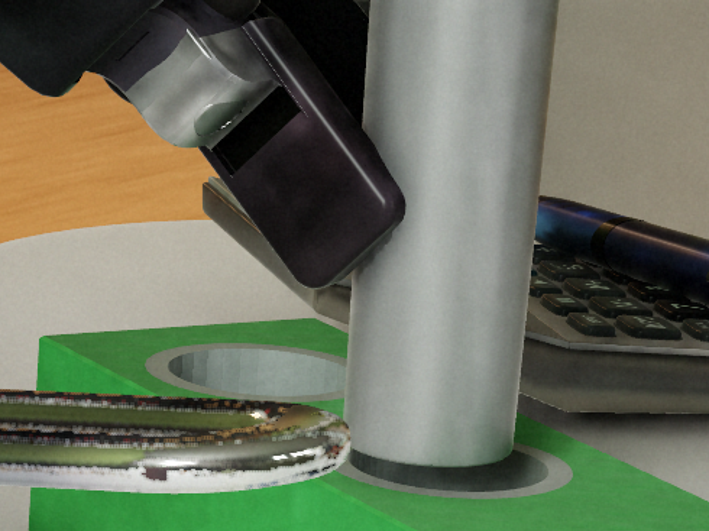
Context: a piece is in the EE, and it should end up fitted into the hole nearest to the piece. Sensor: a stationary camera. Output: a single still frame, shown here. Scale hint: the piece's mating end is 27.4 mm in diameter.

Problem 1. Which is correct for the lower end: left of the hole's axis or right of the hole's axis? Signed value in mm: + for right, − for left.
-4

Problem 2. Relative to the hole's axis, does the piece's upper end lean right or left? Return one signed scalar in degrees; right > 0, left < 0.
0

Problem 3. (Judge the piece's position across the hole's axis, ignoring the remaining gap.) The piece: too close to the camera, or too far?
Too close

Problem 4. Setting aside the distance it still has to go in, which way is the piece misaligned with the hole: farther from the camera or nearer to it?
Nearer

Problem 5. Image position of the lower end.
(427, 445)

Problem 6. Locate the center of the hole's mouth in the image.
(448, 464)

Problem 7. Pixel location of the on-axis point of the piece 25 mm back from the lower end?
(440, 289)

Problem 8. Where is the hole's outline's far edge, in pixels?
(450, 438)

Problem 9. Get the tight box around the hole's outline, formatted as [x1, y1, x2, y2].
[347, 437, 548, 491]

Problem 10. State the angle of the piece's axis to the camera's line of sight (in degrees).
75

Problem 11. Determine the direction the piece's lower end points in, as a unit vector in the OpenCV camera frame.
[-0.08, 0.96, 0.25]

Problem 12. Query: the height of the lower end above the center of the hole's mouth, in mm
4

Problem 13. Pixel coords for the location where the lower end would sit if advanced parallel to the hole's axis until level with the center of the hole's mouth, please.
(424, 471)
